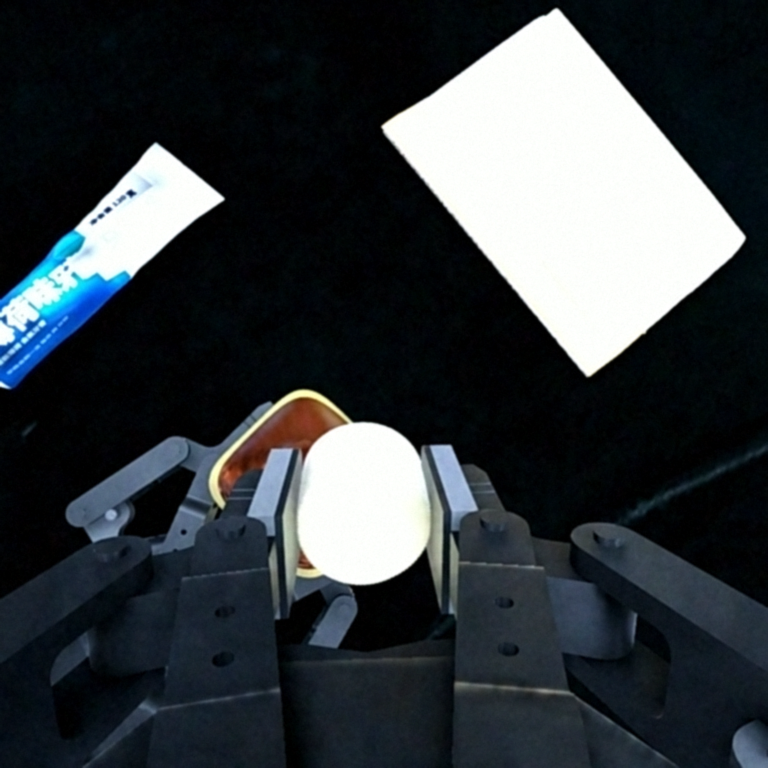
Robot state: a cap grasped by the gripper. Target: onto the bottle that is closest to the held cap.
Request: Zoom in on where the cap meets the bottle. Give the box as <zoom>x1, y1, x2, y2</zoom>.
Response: <zoom>220, 380, 490, 650</zoom>
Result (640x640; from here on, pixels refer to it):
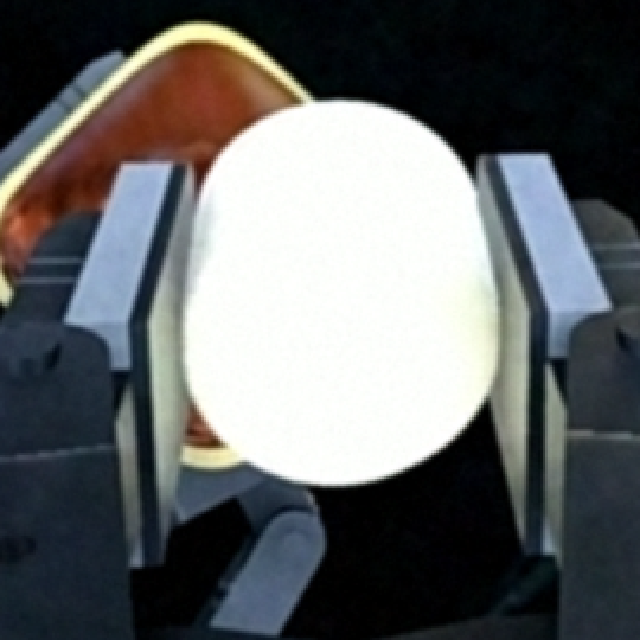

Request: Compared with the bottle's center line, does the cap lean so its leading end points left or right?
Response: right

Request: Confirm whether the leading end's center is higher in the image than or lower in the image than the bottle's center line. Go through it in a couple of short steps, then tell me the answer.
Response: Leading end at (340, 233), bottle at (204, 239)
Gap along the axis ≈ 30.0 mm
Pushed straight on, it lands at (318, 234)
Its miss has a component of 5.4 px up in the image
Scale that way ≈ 8.04 px/mm
Offset = 5.4 / 8.04 = 0.7 mm
=> higher

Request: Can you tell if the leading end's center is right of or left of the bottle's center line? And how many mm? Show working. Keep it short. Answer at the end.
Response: Leading end at (340, 233), bottle at (204, 239)
Gap along the axis ≈ 30.0 mm
Pushed straight on, it lands at (318, 234)
Its miss has a component of 114.2 px right
Scale that way ≈ 7.98 px/mm
Offset = 114.2 / 7.98 = 14.3 mm
=> 14.3 mm right

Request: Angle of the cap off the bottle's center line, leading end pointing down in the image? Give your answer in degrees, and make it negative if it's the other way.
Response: -25

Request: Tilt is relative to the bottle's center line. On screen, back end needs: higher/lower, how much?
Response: Higher, 25°
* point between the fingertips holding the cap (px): (337, 274)
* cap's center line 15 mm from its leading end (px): (342, 298)
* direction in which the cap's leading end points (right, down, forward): [-0.04, -0.28, 0.96]
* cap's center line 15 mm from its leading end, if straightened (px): (355, 233)
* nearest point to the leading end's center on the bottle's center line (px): (206, 239)
